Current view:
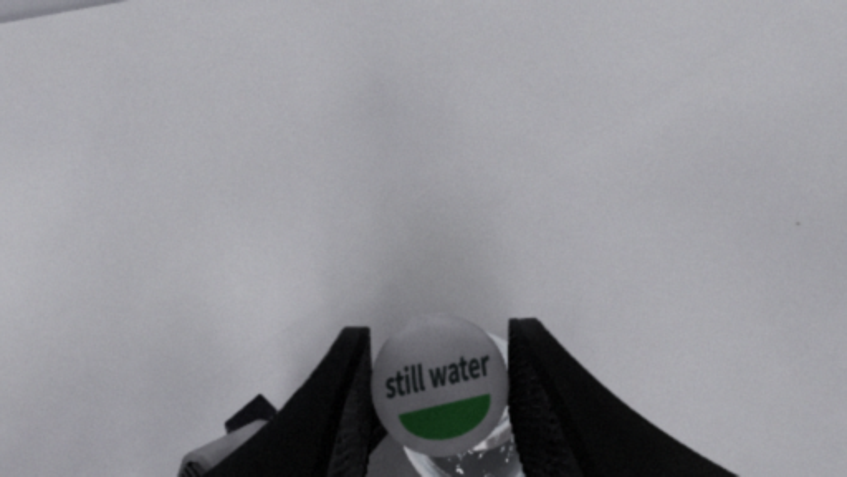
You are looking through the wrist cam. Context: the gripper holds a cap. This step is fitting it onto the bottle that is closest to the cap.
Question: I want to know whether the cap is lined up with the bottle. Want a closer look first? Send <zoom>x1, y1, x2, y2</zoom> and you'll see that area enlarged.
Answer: <zoom>340, 227, 590, 477</zoom>
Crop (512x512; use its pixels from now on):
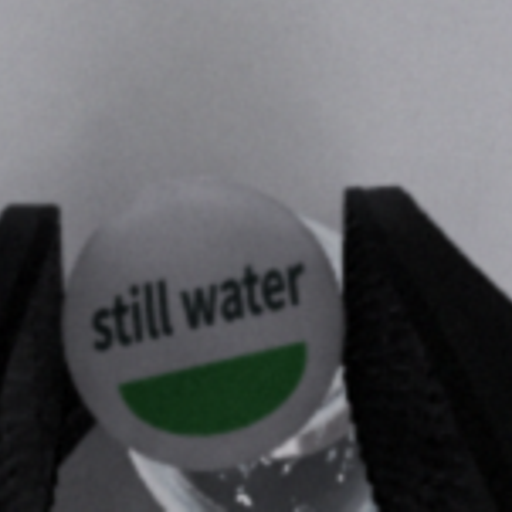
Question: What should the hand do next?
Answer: Tilt the cap's tail end 5° left and 16° toward the top of the picture, pivoting on its leading end. Move the cap 0.79 cm right. Then slide it straight on.
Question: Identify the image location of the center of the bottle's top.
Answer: (267,309)
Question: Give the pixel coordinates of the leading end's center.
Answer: (200,310)
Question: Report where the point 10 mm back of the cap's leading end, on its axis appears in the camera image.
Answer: (203,320)
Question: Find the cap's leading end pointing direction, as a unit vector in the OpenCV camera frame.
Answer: [0.00, 0.16, 0.99]
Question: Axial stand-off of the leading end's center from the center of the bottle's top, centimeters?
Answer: Hard to tell when looking along the axis: probably 0.00 to 0.80 cm. A look from the side would settle it.
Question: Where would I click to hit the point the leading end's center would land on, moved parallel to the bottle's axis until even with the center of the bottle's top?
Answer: (203,318)
